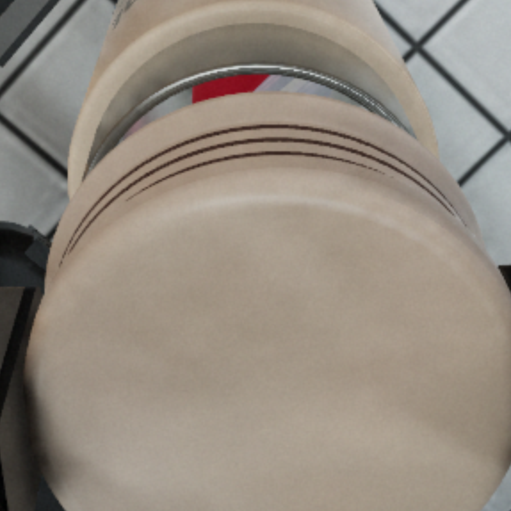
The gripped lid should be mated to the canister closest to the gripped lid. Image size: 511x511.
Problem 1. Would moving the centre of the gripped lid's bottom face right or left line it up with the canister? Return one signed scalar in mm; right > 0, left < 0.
-0.7
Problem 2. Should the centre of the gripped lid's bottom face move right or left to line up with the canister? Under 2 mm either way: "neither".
neither
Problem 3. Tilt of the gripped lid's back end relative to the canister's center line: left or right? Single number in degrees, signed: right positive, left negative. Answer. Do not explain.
1
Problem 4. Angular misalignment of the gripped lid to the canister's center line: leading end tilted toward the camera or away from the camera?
toward
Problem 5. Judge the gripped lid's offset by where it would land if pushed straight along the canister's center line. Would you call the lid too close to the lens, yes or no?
No
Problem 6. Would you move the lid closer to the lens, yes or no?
Yes
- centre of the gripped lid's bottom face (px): (266, 298)
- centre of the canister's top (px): (257, 242)
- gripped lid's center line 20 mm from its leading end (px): (273, 371)
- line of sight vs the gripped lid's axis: 29°
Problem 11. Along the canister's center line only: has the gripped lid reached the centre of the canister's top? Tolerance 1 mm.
no
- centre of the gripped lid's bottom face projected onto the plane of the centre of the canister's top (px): (264, 269)
